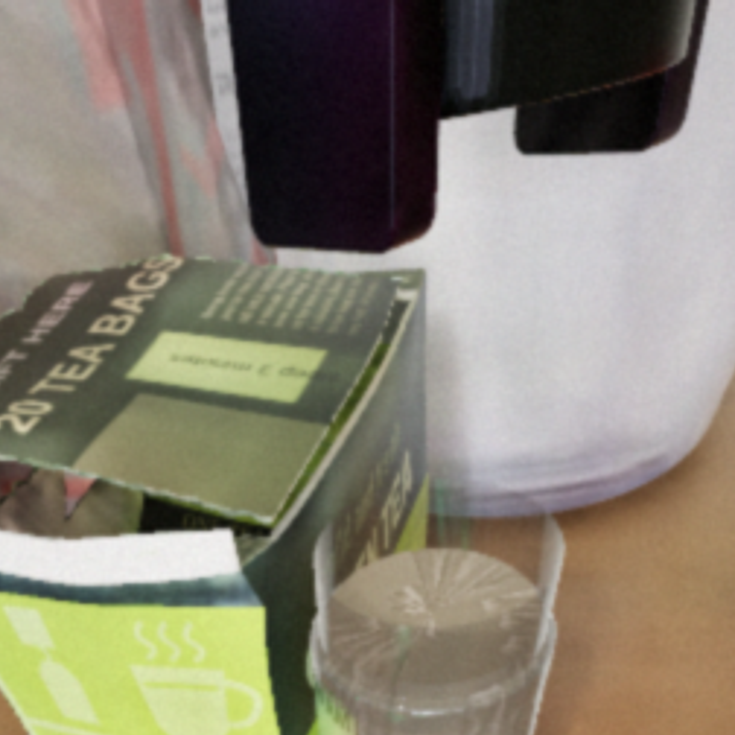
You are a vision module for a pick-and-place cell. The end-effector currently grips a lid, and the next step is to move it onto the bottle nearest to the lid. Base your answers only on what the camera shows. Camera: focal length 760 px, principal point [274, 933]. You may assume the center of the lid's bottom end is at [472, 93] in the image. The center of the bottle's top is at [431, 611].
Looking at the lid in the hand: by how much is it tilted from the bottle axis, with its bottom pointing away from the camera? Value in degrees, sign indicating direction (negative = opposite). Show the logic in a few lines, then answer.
If it were straight, the lid would be seen about 78° from end-on
It's seen about 86° from end-on
Its rear end leans 86 - 78 = 8° away from the camera, so its bottom points towards the camera
=> -8
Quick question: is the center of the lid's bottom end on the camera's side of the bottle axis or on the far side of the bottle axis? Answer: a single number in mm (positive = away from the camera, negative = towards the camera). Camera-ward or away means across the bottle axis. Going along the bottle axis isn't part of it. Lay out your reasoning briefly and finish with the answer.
Bottom at [472, 93], bottle at [431, 611]
Gap along the axis ≈ 59.5 mm
Pushed straight on, it lands at [437, 564]
Its miss has a component of 47.3 px away from the camera
Scale that way ≈ 3.52 px/mm
Offset = 47.3 / 3.52 = 13.4 mm
=> 13.4
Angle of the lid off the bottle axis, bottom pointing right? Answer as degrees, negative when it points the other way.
2
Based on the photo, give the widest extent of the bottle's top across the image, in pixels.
215 px
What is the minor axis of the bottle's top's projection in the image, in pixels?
135 px
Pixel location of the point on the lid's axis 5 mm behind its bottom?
[475, 27]
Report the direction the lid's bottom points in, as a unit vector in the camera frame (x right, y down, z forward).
[0.13, 0.63, 0.76]
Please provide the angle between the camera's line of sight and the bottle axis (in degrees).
54°
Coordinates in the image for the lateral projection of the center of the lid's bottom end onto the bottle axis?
[465, 132]
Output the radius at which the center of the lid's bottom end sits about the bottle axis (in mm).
13.5 mm
